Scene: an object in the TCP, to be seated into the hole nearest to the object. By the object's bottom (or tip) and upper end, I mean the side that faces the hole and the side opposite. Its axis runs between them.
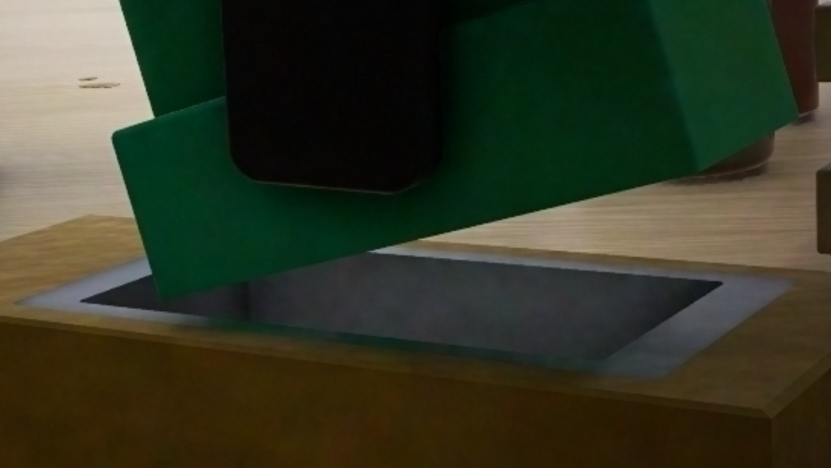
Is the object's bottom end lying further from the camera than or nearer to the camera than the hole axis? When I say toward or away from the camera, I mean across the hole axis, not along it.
nearer
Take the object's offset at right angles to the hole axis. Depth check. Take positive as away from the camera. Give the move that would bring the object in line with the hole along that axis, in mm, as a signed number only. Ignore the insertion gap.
+10.4
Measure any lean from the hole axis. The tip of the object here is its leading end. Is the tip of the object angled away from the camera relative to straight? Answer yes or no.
no
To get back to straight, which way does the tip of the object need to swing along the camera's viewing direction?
Away from the camera
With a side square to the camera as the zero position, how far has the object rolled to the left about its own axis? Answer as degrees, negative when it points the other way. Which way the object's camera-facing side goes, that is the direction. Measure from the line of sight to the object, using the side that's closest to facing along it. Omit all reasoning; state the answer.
29
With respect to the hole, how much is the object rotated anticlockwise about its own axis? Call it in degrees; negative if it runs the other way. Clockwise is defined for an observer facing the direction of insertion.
1
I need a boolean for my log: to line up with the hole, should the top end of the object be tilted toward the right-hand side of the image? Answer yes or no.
yes
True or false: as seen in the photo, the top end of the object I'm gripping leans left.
True
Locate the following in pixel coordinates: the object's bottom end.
[470, 211]
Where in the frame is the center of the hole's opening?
[392, 292]
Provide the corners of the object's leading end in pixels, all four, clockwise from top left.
[156, 301], [306, 239], [802, 116], [697, 173]
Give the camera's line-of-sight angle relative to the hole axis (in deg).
76°
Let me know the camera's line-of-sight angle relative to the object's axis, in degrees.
85°
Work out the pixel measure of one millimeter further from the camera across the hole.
2.2
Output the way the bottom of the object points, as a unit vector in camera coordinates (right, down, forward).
[0.29, 0.96, 0.02]
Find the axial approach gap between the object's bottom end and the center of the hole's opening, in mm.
10.9 mm
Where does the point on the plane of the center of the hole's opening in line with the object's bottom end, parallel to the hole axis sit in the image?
[474, 312]
